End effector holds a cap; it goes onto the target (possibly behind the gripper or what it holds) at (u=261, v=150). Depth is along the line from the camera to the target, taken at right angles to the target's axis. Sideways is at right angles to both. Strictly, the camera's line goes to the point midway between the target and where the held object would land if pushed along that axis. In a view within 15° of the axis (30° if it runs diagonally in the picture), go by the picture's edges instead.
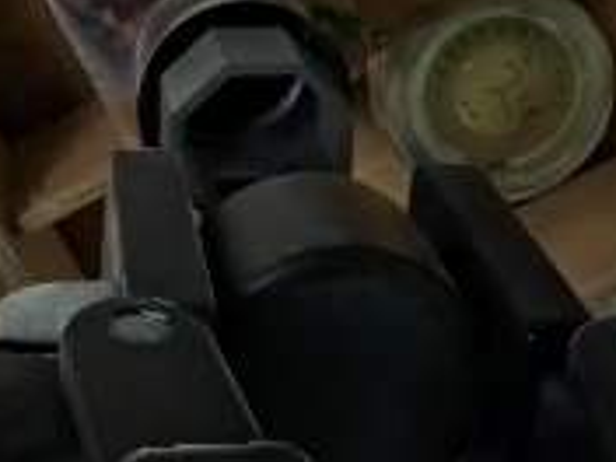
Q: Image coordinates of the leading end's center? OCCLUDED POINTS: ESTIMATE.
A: (303, 297)
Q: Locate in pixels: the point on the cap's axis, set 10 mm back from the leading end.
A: (323, 347)
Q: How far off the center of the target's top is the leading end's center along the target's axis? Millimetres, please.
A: 23 mm
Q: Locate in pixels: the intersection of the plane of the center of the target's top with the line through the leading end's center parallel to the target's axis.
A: (268, 207)
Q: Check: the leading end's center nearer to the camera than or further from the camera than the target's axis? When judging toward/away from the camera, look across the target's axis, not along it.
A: Further
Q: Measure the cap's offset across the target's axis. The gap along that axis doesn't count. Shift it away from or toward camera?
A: Toward
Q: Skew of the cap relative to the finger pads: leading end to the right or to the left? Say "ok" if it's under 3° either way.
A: ok
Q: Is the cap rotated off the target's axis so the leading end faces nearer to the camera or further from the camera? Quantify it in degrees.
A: 1° nearer
